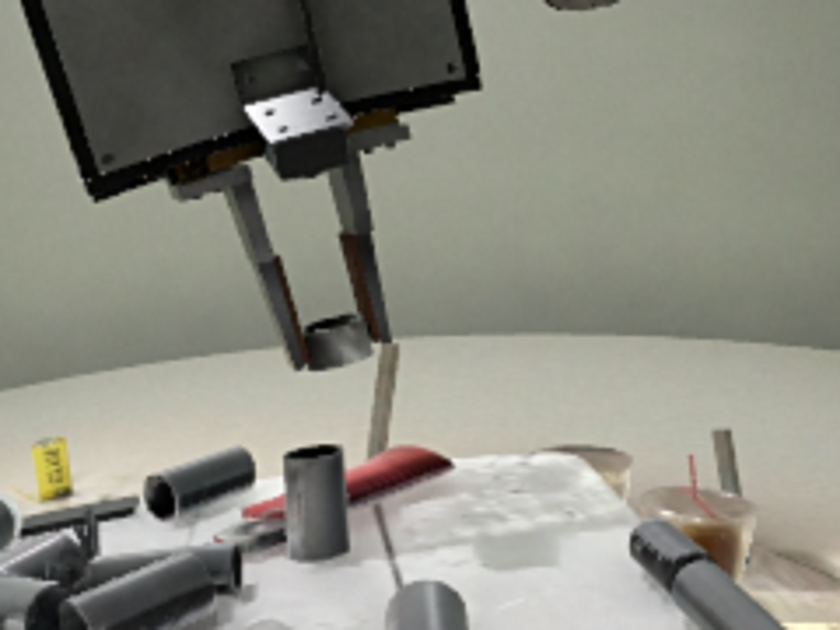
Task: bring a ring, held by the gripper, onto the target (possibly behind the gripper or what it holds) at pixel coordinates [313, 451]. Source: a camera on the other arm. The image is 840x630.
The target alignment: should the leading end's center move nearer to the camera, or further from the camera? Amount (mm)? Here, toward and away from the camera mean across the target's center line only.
Unclear from this view: probably between 19 mm nearer and 7 mm further. I'd look again from closer, or from another side.
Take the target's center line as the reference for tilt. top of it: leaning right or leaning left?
left
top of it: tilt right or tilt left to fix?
right
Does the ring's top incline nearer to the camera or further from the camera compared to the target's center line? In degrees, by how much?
Nearer, 1.1°
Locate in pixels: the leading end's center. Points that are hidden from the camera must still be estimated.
[341, 361]
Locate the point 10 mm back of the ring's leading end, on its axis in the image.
[334, 339]
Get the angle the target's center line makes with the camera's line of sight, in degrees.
76.0°
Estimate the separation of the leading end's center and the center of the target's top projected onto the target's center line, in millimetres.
37 mm
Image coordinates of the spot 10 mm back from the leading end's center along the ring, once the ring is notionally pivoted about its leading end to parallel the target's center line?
[339, 338]
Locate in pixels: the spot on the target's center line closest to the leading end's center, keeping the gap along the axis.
[305, 366]
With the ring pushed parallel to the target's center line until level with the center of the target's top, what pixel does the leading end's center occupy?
[347, 447]
